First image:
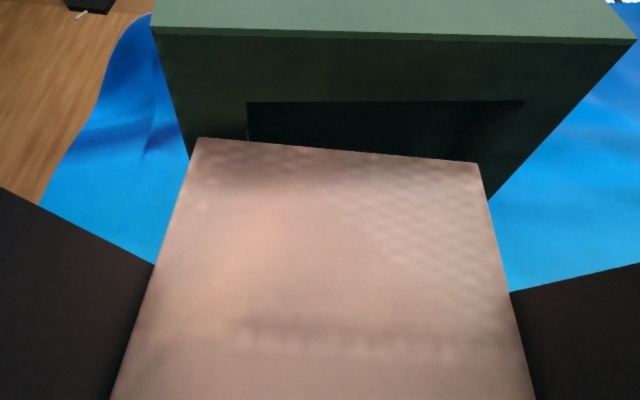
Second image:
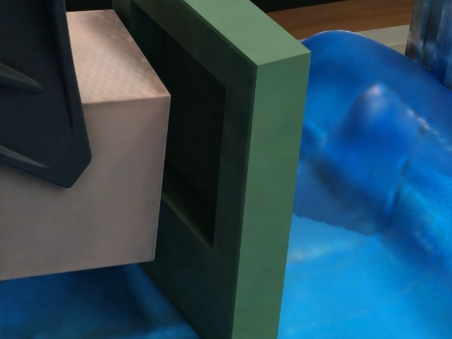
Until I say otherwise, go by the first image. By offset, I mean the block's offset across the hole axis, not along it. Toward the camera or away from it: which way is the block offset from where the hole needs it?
Away
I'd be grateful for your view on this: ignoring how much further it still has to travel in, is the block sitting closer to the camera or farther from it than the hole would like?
farther
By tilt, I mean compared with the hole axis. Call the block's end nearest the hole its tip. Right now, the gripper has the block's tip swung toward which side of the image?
Right
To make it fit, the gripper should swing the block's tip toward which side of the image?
Left
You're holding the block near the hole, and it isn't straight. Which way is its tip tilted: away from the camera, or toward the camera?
away
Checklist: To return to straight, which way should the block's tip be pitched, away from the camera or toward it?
The tip should be pitched 6° toward the camera.
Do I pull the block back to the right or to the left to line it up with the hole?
right
